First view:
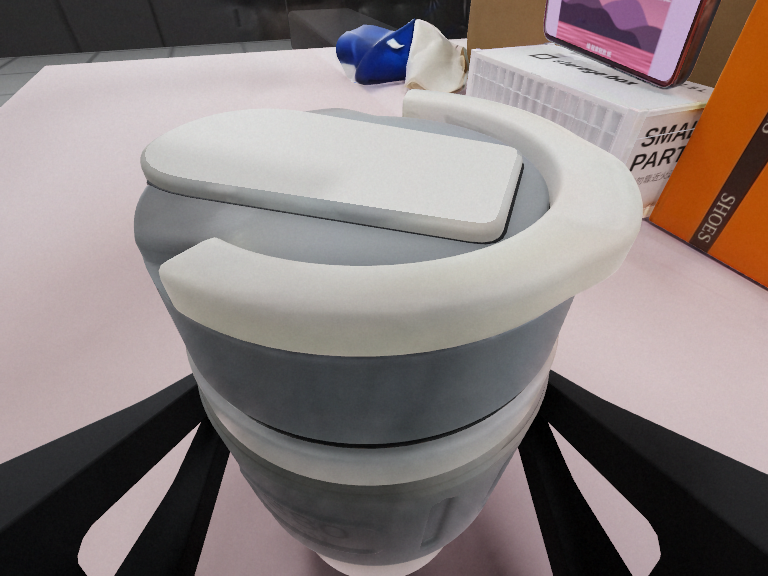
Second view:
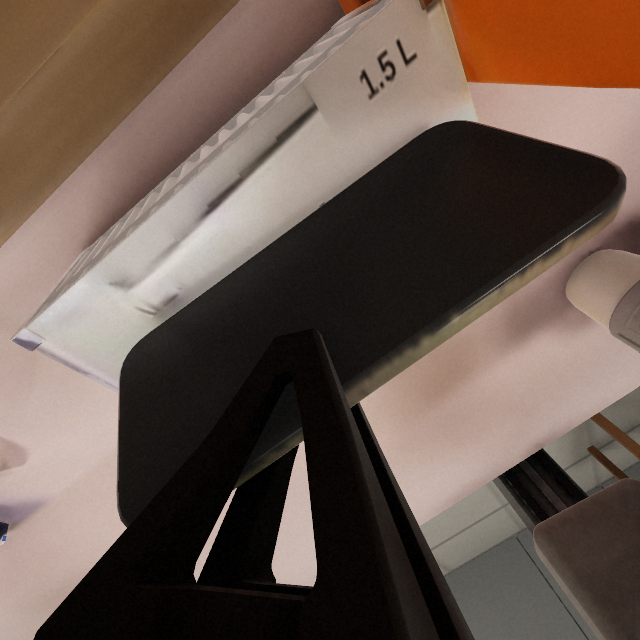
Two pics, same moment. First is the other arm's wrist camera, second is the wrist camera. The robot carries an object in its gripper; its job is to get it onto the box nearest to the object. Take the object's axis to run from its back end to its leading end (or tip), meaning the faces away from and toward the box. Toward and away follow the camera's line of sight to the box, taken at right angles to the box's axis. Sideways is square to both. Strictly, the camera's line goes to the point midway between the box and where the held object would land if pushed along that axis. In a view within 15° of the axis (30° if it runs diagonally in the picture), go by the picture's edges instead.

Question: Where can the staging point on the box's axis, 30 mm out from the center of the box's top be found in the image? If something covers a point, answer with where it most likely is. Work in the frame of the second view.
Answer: (295, 294)
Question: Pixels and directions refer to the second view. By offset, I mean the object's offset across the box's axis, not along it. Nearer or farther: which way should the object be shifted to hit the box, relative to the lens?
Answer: Farther
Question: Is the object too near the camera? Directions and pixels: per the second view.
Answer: Yes
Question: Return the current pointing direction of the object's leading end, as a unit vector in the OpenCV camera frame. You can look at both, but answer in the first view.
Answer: [0.16, 0.66, 0.73]
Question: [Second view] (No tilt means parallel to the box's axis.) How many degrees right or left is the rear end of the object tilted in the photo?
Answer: 5° right.
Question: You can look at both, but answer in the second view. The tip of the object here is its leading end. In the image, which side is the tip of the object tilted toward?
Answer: Left
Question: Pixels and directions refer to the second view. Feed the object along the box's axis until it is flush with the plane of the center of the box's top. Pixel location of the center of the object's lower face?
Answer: (281, 238)
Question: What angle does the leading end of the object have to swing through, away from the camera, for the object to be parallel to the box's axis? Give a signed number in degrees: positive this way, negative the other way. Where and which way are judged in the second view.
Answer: 9
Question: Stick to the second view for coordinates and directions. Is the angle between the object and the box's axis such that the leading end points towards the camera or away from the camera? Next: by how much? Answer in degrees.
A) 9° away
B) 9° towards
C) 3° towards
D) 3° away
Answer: B
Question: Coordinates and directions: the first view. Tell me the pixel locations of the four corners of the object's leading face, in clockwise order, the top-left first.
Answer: (546, 41), (555, 38), (673, 87), (662, 91)
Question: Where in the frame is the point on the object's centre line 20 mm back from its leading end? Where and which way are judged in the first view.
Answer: (607, 33)
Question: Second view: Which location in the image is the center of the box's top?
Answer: (281, 263)
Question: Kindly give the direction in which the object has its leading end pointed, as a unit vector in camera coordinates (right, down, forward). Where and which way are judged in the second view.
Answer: [-0.40, -0.60, 0.69]
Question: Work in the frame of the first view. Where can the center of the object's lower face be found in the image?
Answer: (600, 61)
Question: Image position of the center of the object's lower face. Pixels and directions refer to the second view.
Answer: (284, 243)
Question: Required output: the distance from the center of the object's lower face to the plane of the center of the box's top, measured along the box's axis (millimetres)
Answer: 6.6
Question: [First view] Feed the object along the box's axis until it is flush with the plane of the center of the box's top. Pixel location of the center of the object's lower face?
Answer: (597, 69)
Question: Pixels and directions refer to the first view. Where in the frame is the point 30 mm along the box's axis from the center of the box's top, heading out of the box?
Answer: (596, 27)
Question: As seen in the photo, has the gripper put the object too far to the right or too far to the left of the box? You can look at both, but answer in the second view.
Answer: It has put it too far to the right.
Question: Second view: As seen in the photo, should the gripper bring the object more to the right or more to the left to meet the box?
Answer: It should bring it more to the left.
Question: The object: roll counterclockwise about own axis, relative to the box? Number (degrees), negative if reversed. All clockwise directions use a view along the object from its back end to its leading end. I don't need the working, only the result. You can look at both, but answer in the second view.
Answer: -5
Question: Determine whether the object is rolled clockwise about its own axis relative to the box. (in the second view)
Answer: yes
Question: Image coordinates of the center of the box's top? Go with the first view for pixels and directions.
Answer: (583, 68)
